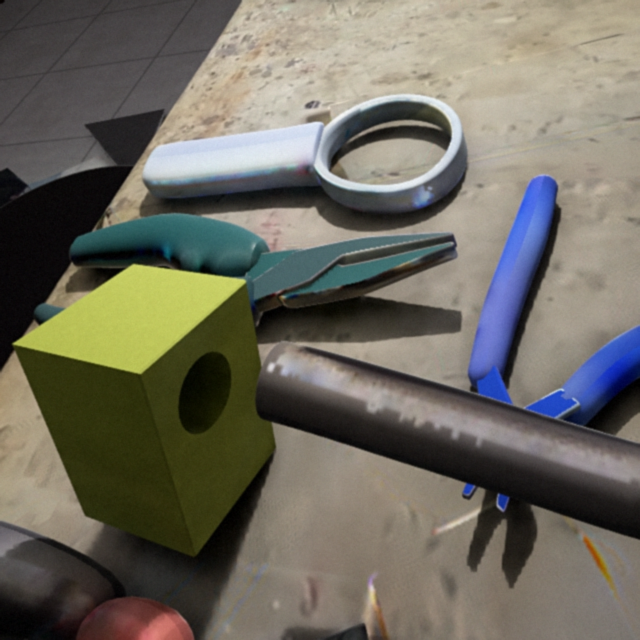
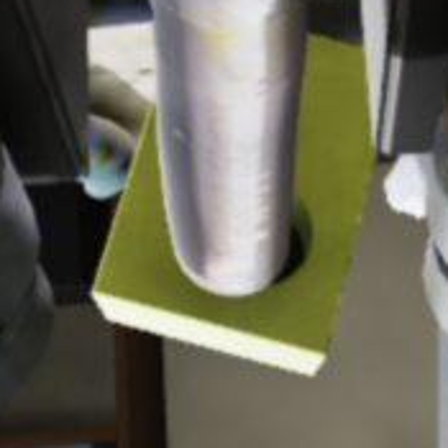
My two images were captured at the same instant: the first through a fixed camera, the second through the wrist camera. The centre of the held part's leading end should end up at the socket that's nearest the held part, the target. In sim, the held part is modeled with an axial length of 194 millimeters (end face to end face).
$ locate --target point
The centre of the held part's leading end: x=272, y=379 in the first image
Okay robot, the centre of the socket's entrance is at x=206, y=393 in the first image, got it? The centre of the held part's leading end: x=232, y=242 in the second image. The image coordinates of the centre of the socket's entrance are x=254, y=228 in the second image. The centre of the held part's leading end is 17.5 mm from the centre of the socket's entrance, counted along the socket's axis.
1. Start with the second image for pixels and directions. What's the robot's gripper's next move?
Swing the held part's back end 9° down in the image, pivoting on its leading end. Move the held part 4 mm right and 6 mm up in the image. Then push it straight in.
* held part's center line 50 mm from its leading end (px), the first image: x=503, y=446
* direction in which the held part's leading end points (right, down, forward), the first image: [-0.93, -0.23, 0.29]
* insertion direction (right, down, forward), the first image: [-0.90, -0.14, 0.42]
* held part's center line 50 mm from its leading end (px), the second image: x=225, y=111
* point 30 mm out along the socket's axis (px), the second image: x=258, y=192
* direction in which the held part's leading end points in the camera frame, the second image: [-0.04, 0.48, 0.88]
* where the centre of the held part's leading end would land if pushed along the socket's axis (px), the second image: x=231, y=260
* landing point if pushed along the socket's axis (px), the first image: x=206, y=365
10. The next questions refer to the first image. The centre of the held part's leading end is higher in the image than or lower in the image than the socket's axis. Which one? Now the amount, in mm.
higher, 6 mm
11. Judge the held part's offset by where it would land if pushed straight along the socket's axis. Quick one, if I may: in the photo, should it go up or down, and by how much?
Down, 6 mm
